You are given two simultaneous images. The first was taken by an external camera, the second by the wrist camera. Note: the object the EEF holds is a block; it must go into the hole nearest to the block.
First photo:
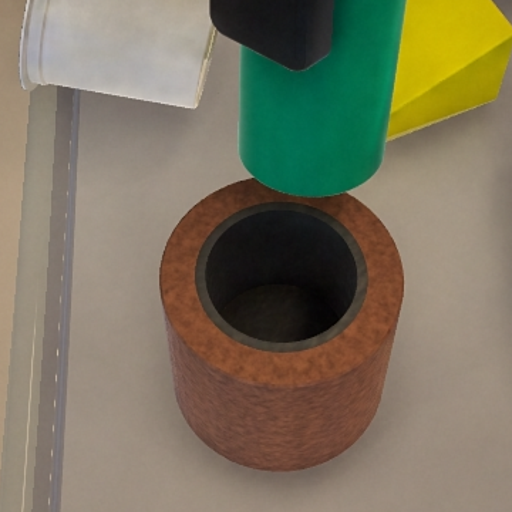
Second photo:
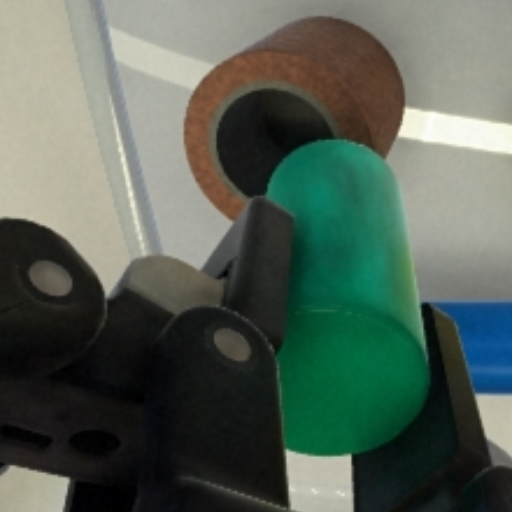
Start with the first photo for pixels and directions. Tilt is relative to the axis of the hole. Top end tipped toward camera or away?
away
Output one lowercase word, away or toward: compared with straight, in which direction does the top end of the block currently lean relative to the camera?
away
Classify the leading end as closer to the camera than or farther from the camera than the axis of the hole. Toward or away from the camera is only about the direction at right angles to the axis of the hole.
Farther
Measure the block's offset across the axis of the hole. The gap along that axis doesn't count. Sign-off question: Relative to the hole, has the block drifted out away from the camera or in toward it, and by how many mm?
Out away from the camera, 19 mm
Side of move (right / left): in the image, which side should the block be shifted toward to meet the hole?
Left
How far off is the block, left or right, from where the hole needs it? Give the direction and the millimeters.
5 mm right
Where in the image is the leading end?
(310, 150)
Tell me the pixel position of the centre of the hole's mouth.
(280, 273)
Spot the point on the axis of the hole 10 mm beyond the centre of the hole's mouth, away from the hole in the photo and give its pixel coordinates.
(281, 247)
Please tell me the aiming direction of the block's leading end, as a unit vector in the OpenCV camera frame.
[0.02, 0.75, 0.66]
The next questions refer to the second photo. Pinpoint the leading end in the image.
(334, 201)
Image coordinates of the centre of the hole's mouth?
(274, 150)
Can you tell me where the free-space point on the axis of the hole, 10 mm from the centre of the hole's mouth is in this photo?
(260, 165)
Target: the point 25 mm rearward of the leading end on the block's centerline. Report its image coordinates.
(334, 260)
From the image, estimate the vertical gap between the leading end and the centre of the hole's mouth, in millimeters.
17
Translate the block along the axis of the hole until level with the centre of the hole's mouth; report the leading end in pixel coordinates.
(352, 171)
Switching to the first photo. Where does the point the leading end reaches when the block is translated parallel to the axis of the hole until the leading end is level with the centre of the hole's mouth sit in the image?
(307, 197)
